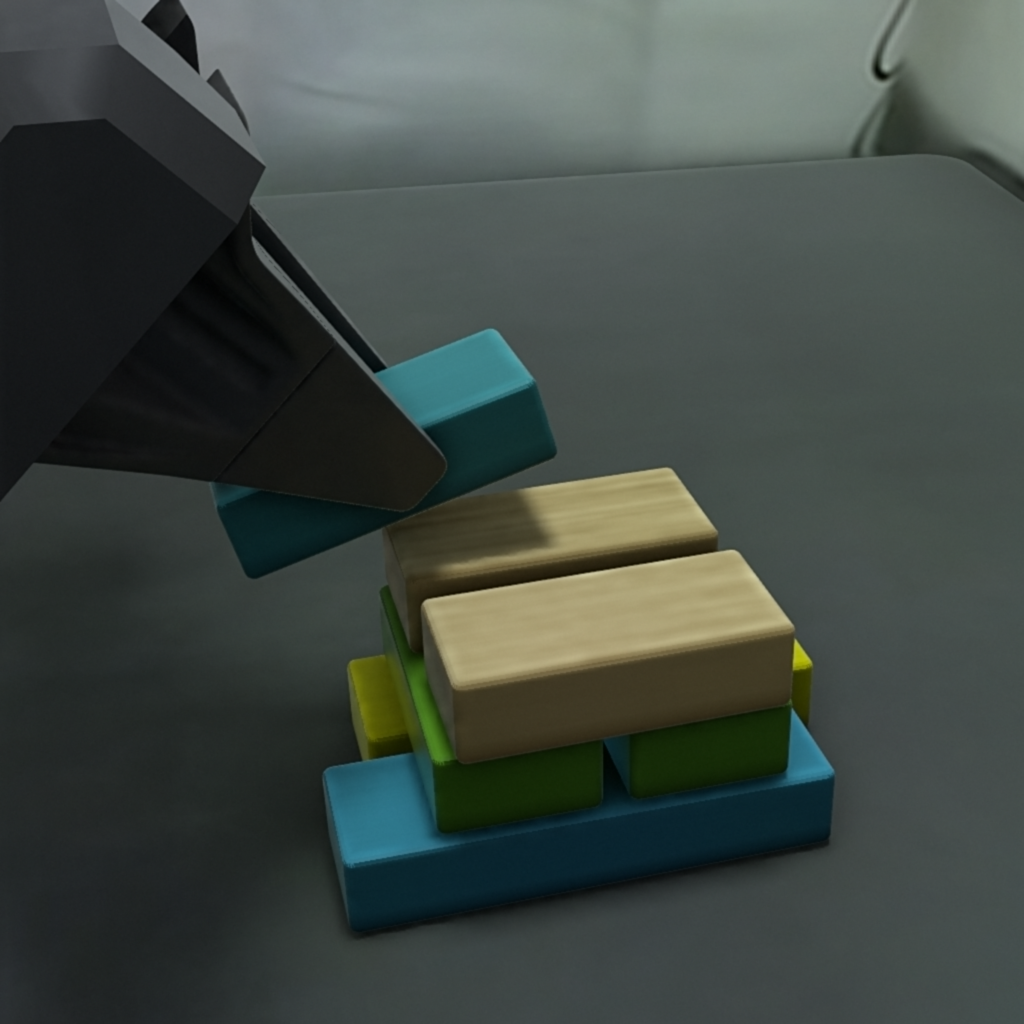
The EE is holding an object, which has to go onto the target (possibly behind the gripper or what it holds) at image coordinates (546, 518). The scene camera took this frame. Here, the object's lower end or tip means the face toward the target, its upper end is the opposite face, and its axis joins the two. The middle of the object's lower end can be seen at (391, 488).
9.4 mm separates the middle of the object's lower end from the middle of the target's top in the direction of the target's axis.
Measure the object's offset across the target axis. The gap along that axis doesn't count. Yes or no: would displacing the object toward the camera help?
No
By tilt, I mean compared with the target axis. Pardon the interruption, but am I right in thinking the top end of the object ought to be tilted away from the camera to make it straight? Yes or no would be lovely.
Yes
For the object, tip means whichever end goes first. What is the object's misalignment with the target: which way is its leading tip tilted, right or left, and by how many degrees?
Right, 14 degrees
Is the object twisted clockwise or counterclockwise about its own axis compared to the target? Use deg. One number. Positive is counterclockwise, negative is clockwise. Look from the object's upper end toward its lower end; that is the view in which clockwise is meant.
2
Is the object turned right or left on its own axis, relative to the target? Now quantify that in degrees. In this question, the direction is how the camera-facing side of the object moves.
right, 2°
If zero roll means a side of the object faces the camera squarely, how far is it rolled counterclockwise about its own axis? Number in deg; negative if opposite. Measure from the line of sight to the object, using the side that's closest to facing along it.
2
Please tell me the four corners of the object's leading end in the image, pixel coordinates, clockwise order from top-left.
(230, 515), (519, 399), (562, 459), (249, 586)
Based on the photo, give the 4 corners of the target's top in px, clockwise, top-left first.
(378, 506), (672, 462), (722, 530), (405, 581)
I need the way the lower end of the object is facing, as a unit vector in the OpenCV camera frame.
[0.28, 0.82, 0.50]
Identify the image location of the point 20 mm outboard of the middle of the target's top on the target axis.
(544, 417)
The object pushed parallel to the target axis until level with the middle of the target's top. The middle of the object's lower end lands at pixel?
(394, 535)
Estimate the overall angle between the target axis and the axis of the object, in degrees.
14°
